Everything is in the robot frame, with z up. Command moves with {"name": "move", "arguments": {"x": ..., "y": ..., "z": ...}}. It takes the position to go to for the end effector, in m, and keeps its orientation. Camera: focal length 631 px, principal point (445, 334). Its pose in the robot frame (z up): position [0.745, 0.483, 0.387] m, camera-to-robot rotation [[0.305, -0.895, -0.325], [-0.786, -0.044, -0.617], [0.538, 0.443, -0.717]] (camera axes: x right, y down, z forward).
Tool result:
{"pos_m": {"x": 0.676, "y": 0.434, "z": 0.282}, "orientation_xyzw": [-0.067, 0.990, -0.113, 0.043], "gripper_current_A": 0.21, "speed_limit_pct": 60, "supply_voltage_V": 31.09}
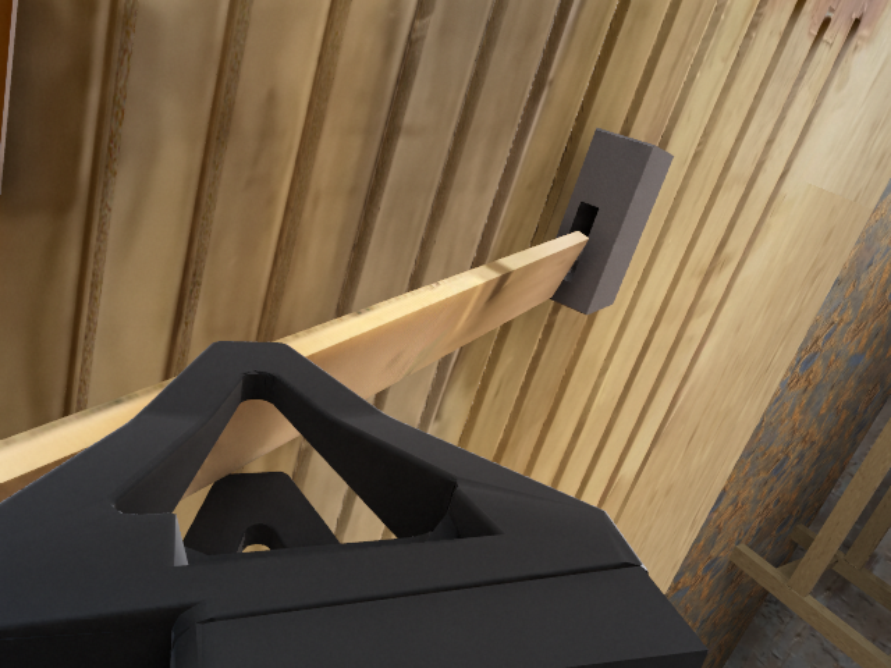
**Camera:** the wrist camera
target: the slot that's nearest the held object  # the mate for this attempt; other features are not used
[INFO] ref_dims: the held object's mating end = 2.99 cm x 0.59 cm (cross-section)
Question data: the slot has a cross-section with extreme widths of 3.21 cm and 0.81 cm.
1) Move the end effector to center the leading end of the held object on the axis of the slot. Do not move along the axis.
{"name": "move", "arguments": {"x": 0.686, "y": 0.434, "z": 0.282}}
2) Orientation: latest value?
[-0.067, 0.990, -0.113, 0.043]
